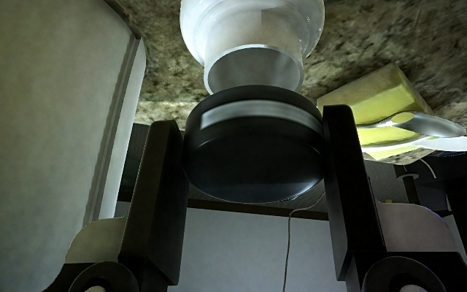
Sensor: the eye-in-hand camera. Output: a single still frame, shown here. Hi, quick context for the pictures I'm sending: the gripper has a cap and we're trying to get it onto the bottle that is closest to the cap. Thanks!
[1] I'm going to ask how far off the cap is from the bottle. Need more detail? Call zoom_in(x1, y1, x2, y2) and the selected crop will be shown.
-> zoom_in(100, 0, 350, 250)
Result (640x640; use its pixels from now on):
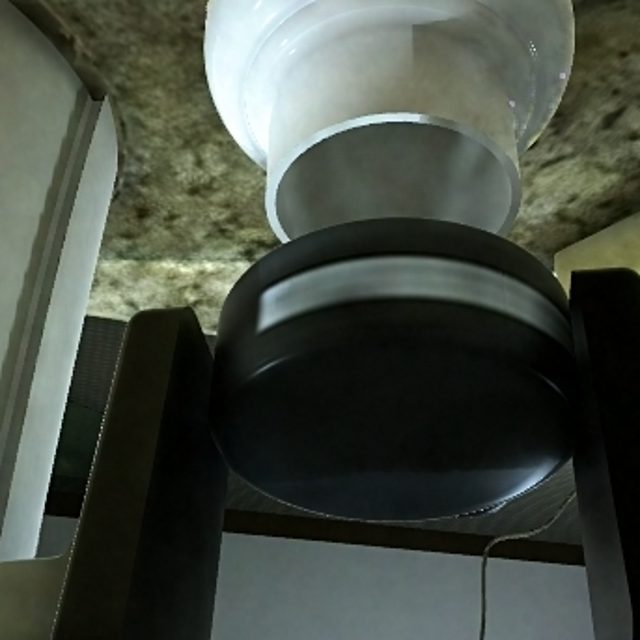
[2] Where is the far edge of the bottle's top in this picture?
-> [395, 281]
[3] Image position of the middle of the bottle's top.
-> [392, 208]
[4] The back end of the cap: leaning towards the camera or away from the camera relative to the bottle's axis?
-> Towards
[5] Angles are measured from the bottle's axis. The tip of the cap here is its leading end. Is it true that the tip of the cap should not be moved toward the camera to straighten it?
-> No
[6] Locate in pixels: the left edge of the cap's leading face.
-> [221, 346]
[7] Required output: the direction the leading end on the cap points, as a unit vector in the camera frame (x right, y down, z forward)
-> [0.01, -0.82, 0.57]
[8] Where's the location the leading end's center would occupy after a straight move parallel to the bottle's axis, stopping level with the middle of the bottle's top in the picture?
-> [389, 216]
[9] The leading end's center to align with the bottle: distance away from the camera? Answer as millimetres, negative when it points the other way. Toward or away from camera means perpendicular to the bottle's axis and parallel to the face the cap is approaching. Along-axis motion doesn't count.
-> -1.6
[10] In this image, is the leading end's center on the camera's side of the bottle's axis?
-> No
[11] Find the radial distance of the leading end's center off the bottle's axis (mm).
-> 1.6
